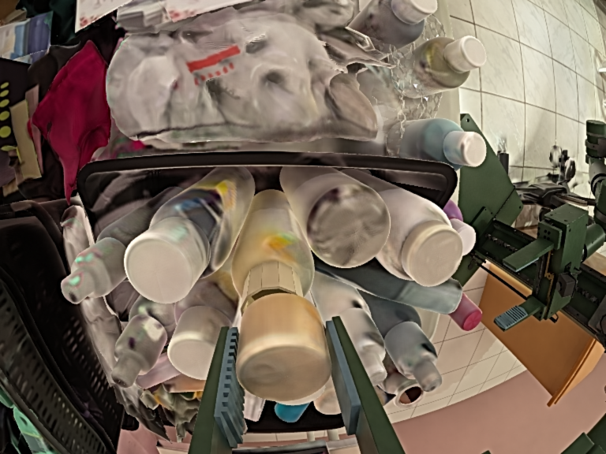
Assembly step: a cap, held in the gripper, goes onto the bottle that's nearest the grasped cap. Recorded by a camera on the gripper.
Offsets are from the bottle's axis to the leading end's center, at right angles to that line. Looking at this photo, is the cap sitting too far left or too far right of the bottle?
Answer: It's sitting too far right.
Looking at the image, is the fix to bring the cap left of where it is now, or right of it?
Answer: The fix is to bring it left.
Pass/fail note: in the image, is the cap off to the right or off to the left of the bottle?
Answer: Off to the right
